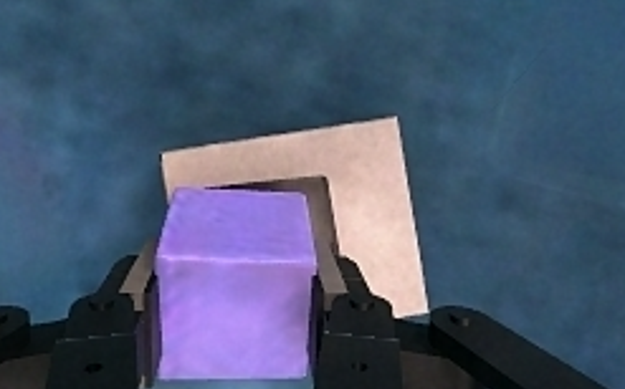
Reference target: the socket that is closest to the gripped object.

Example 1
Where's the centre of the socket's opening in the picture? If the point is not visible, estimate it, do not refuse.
(271, 243)
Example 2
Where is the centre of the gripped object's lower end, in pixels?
(238, 241)
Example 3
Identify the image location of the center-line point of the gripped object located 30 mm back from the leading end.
(236, 309)
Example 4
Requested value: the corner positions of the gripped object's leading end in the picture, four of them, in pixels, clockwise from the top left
(171, 186), (307, 188), (299, 291), (175, 290)
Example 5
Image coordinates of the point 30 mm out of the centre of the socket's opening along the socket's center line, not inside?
(270, 256)
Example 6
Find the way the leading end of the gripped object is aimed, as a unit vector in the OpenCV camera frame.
[-0.04, -0.40, 0.91]
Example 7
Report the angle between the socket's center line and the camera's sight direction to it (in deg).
7.0 deg
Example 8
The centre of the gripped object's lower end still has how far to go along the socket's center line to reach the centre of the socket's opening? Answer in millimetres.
Hard to tell from nearly end-on: roughly 13 to 33 mm. A look from the side would help.
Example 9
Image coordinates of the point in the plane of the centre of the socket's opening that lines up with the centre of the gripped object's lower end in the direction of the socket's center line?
(242, 234)
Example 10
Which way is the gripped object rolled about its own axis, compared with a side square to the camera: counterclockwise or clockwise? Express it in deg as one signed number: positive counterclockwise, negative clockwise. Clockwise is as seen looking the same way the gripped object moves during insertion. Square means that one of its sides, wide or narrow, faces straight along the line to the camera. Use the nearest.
1.0
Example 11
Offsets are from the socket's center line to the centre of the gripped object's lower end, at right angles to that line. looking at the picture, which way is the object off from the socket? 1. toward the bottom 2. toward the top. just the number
2
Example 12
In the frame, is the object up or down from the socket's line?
It's up from the line in the frame.
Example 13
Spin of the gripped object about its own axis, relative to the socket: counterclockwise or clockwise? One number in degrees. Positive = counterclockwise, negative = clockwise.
-10.3
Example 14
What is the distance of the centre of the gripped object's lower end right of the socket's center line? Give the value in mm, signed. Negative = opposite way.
-9.4
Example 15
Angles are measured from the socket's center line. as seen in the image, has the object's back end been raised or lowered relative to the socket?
it's been lowered.
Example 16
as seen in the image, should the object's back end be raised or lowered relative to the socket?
it should be raised.
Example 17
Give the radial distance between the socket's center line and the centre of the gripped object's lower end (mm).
9.8 mm
